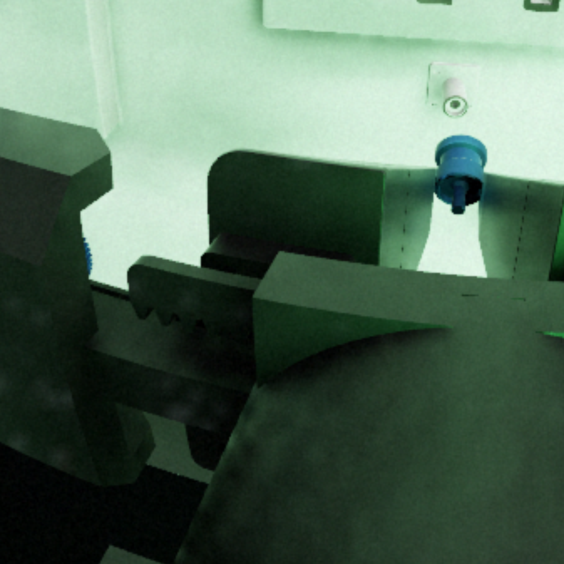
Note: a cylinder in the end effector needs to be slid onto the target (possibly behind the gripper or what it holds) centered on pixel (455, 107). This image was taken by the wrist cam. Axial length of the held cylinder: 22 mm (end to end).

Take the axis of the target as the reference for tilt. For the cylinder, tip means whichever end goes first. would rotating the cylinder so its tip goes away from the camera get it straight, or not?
yes

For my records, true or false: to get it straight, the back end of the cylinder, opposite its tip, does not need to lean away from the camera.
True

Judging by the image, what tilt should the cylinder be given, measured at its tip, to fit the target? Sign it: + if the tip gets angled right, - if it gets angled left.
-7°

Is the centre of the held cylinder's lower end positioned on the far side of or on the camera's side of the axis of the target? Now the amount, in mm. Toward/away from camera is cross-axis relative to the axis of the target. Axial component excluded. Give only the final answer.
1.9 mm to the camera's side

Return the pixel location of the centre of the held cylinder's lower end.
(461, 152)

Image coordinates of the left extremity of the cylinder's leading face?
(435, 153)

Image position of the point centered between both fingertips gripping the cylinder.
(462, 184)

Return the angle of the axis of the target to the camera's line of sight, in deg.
27

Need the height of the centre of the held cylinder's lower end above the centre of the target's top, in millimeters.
31.5

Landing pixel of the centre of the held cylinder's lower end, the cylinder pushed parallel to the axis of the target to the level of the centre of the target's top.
(454, 102)
